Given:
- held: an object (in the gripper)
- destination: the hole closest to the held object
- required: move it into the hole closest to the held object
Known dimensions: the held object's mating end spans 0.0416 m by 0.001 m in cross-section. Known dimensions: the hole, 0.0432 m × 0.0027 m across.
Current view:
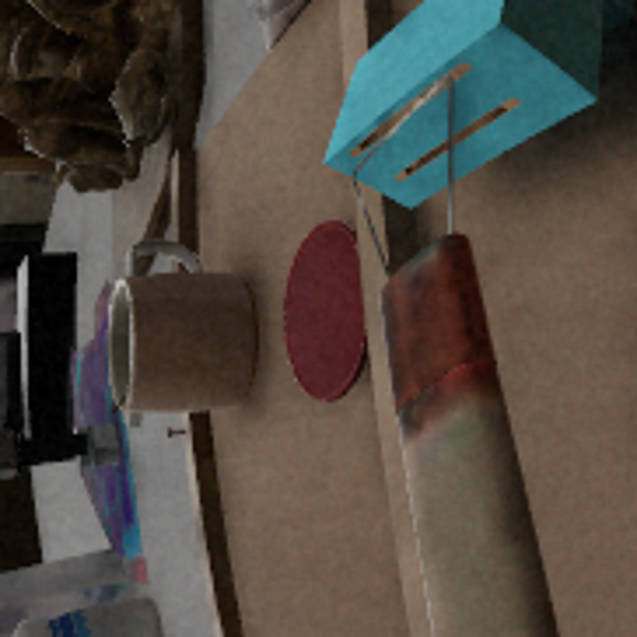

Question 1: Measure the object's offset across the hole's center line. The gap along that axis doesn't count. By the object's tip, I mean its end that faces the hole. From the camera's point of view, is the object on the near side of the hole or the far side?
The near side.
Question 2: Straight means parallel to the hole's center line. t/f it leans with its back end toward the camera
true
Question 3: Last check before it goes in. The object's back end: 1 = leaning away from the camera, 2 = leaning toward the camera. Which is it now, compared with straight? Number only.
2
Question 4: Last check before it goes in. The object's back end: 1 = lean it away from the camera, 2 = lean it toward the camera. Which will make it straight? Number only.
1
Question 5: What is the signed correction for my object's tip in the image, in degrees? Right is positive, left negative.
16°
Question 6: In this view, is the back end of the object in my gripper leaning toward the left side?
No
